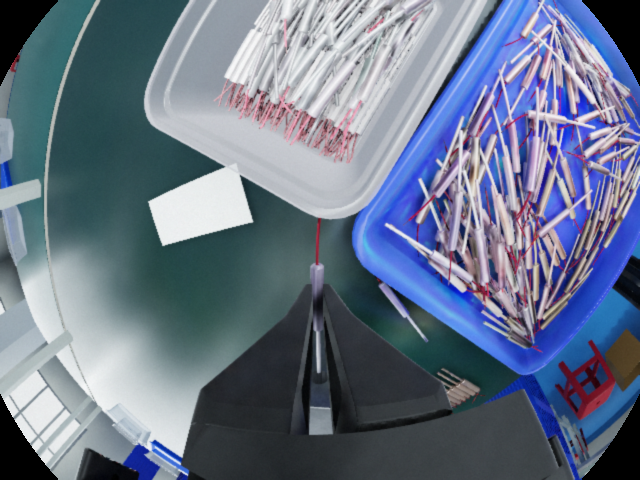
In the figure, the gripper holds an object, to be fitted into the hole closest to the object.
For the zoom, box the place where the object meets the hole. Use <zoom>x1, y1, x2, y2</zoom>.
<zoom>270, 320, 370, 420</zoom>
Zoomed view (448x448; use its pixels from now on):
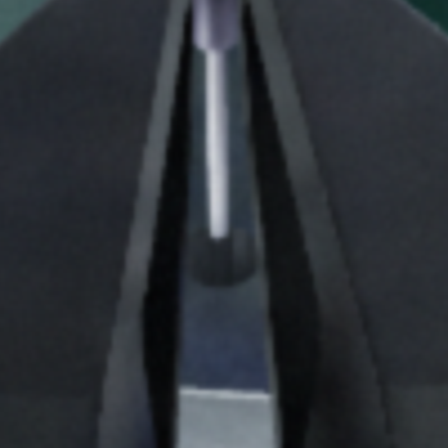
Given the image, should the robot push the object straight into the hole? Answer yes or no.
Yes. It's lined up and straight, so guide it straight in.
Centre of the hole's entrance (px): [219, 255]
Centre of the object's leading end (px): [218, 233]
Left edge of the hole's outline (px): [176, 255]
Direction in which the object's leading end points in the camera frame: [0.01, 0.94, 0.35]
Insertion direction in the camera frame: [0.01, 0.95, 0.32]
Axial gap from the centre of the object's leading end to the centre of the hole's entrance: 7.1 mm
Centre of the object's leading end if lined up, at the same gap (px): [219, 223]
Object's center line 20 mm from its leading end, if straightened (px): [217, 130]
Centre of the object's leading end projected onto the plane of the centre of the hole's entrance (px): [219, 265]
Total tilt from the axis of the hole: 2 deg
